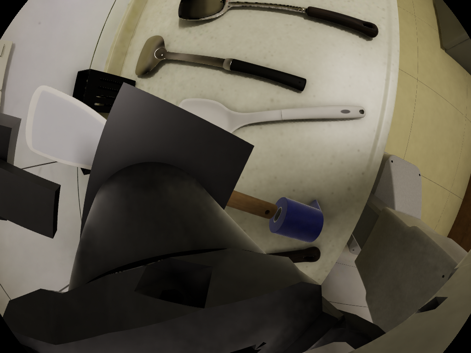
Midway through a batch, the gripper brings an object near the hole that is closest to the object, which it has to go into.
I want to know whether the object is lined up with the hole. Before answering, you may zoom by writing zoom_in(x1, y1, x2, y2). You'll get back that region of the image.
zoom_in(210, 170, 310, 270)
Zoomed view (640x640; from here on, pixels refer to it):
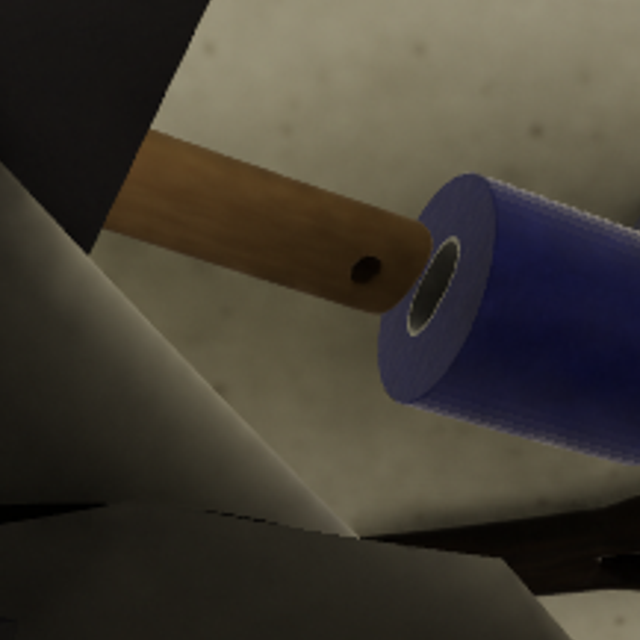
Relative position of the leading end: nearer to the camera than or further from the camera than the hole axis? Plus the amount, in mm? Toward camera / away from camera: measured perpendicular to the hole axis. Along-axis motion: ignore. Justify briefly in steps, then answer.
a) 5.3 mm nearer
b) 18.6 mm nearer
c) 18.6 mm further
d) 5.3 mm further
Leading end at [411, 273], hole at [432, 286]
Gap along the axis ≈ 13.2 mm
Pushed straight in, it lands at [469, 292]
Its miss has a component of 36.0 px nearer to the camera
Scale that way ≈ 1.94 px/mm
Offset = 36.0 / 1.94 = 18.6 mm
=> b
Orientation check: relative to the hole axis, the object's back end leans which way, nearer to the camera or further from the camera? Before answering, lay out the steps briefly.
If it were straight, the object would be seen about 68° from end-on
It's seen about 49° from end-on
Its back end leans 68 - 49 = 19° nearer to the camera, so its leading end points further from the camera
=> nearer
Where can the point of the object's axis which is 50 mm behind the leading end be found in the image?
[203, 205]
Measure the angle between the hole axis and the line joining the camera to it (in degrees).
67°
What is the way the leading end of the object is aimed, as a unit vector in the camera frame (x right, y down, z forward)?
[0.83, 0.34, 0.44]
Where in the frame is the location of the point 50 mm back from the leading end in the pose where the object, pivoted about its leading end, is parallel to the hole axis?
[172, 192]
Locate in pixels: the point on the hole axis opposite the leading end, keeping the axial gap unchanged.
[378, 268]
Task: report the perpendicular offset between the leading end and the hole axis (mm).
18.6 mm
